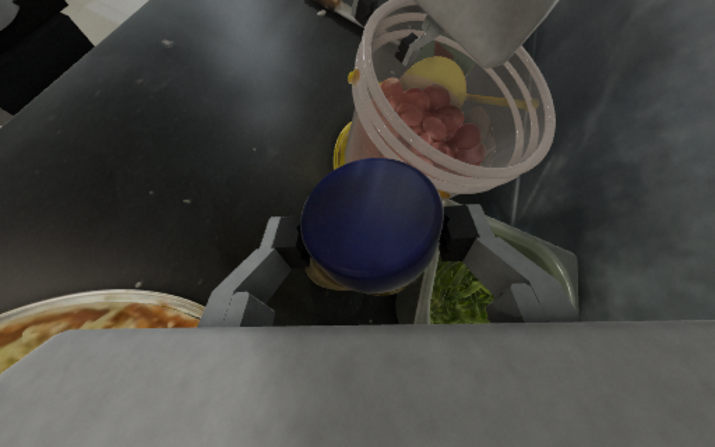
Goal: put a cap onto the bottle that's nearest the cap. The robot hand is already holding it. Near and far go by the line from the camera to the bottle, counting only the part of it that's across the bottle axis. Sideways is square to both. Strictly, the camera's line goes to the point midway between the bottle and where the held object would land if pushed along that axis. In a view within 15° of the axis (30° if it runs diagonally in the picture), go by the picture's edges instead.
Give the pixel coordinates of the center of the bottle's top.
[391, 244]
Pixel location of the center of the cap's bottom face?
[373, 231]
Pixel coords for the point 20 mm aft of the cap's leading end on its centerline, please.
[367, 207]
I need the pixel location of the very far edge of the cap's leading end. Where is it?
[421, 198]
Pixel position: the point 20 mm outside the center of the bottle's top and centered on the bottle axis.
[407, 238]
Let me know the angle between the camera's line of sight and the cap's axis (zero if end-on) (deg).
29 degrees
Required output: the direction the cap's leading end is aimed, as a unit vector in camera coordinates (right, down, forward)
[0.18, 0.50, 0.85]
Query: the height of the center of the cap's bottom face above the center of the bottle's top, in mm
23.5 mm
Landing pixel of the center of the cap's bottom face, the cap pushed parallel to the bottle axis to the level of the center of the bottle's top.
[360, 240]
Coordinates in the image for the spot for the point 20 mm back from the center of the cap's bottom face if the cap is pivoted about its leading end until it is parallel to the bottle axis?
[390, 219]
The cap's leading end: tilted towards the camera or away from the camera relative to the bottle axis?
Away
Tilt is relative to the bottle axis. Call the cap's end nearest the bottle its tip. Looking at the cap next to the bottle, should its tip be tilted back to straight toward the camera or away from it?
Its tip should be tilted back toward the camera.
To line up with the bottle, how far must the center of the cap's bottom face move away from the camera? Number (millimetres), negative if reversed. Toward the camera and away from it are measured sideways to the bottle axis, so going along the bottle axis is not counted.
15.5
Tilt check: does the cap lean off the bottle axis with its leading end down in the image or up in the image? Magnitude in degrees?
Down, 25 degrees
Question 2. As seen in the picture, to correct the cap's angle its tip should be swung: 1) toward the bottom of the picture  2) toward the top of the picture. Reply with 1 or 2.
2
